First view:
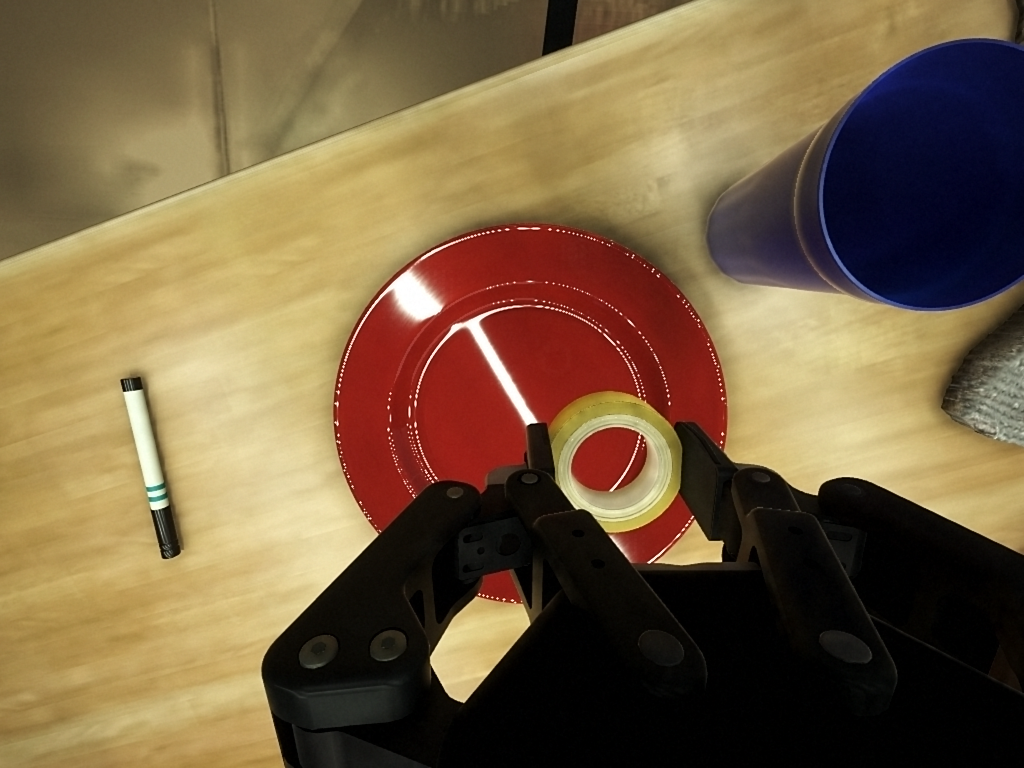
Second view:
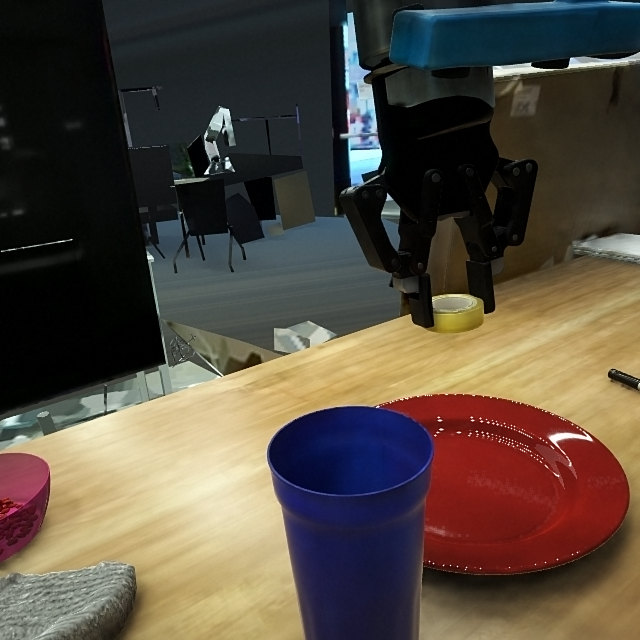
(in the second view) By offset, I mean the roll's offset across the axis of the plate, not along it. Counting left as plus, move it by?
-8 mm
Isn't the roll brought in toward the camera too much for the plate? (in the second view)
Yes
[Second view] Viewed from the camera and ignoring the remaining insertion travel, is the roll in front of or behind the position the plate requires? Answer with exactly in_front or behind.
in_front
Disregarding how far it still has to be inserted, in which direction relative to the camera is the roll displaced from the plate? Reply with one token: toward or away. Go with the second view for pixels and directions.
toward
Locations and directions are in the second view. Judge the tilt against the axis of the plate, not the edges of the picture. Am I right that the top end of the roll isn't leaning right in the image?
Yes
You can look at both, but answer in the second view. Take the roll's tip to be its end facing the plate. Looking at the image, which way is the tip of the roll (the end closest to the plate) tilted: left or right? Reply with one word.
right
